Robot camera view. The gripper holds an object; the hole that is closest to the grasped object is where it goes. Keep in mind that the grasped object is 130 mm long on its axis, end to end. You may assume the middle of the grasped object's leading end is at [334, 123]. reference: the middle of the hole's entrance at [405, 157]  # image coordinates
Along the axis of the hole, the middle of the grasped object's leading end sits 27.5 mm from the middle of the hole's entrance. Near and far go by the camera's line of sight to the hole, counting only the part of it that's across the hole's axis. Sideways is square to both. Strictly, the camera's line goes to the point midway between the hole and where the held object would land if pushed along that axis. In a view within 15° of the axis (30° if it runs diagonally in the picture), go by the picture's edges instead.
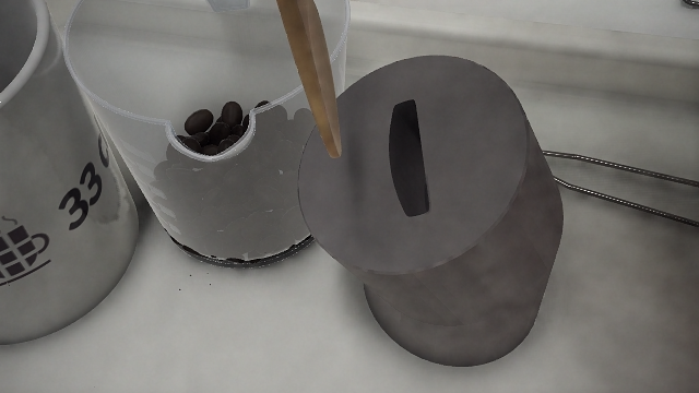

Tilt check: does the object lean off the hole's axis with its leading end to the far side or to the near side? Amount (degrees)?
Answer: 12° to the far side

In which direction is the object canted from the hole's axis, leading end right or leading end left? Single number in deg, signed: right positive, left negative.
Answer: -11

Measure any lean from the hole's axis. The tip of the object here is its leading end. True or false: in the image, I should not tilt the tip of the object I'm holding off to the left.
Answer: True

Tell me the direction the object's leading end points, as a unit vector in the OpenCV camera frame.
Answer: [0.15, 0.38, 0.91]

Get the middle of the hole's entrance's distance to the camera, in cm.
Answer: 20.4 cm

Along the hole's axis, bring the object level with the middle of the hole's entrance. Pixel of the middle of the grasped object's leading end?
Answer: [378, 175]

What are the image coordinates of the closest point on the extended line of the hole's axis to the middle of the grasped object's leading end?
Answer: [364, 103]
